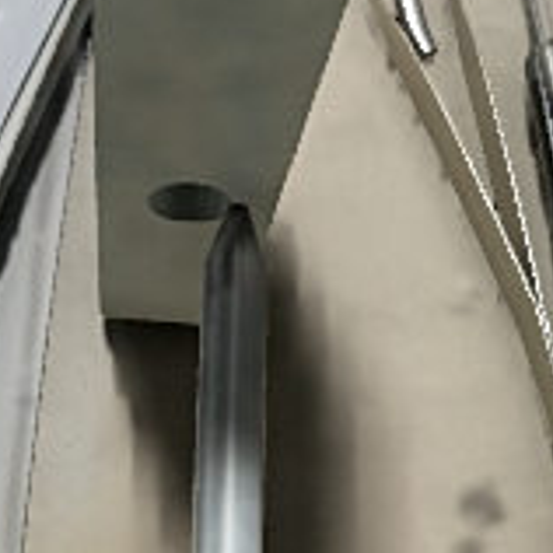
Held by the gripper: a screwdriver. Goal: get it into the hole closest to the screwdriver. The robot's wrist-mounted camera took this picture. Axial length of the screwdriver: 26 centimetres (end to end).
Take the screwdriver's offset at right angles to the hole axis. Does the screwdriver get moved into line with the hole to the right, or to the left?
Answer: left
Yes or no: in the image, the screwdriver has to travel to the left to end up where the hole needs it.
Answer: Yes
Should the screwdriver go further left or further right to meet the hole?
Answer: left
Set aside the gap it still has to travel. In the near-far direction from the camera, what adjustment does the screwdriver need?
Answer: Move it farther from the camera.
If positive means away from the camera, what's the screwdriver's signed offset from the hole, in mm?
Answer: -2.6 mm
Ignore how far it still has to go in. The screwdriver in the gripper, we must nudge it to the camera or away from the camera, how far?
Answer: Away from the camera, 2.6 mm.
